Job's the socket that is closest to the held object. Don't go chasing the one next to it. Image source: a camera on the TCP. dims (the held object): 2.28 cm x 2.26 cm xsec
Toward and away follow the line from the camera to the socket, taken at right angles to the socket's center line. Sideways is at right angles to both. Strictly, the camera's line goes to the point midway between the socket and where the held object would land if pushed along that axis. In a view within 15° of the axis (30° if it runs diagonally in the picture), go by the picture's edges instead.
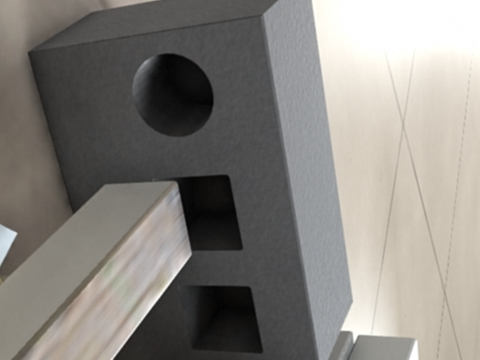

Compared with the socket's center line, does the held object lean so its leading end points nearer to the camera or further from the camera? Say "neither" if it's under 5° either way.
neither

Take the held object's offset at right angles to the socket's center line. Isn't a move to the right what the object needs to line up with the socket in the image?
Yes

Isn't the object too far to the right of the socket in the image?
No

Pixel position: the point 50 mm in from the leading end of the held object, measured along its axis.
(66, 311)

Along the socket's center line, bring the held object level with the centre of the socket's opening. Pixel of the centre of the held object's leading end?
(183, 178)

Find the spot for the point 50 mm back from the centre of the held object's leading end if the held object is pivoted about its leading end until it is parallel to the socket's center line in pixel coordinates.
(64, 314)

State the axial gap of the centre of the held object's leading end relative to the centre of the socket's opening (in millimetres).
28 mm

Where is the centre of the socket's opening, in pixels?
(197, 214)

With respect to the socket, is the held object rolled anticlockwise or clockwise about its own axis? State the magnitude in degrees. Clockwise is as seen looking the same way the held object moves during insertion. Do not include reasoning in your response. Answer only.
Clockwise, 1°

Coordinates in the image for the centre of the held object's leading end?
(147, 220)

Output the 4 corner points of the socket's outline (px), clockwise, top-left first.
(151, 178), (228, 174), (243, 250), (168, 251)

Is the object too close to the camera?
Yes.

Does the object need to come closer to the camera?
No.

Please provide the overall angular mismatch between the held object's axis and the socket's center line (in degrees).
1°
